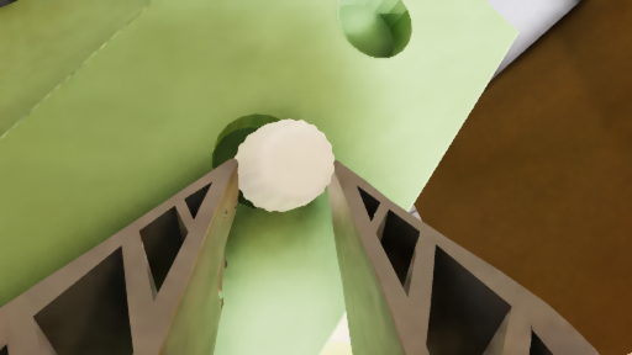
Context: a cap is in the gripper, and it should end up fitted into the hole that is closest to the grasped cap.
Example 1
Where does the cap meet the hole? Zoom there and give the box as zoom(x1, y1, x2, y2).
zoom(180, 110, 370, 300)
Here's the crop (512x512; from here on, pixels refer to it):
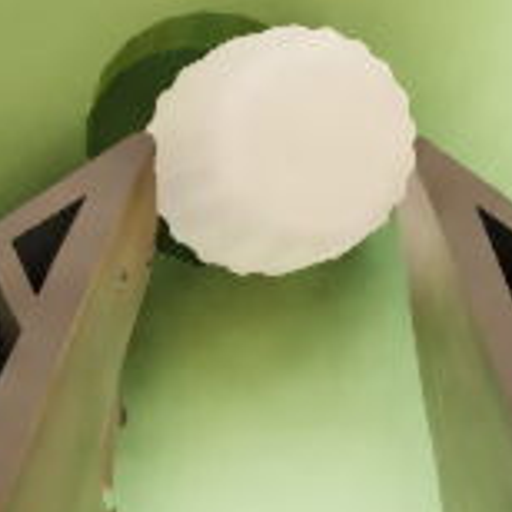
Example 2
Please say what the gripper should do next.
Tilt the cap's back end 6° toward the top of the picture, pivoting on its leading end. Move the cap 3 mm to the left and 2 mm toward the top of the picture. Then slide it straight in.
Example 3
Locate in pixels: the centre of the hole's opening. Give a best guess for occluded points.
(220, 136)
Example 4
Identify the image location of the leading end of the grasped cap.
(260, 158)
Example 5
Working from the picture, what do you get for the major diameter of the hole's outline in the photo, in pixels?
265 px
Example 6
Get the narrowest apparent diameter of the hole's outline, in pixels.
250 px
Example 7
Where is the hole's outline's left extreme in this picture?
(85, 127)
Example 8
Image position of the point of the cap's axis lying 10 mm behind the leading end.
(299, 143)
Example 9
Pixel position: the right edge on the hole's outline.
(346, 145)
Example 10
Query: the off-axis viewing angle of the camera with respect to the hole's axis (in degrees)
17°
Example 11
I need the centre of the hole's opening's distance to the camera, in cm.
7.6 cm
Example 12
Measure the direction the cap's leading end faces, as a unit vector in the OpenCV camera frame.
[-0.31, 0.07, 0.95]
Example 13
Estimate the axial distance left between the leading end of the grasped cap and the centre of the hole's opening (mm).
1 mm
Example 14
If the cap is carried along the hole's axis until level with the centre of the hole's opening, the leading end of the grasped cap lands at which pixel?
(257, 162)
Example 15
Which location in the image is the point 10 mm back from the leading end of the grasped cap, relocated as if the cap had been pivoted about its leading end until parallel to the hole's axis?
(298, 123)
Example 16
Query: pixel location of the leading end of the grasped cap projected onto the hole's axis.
(223, 132)
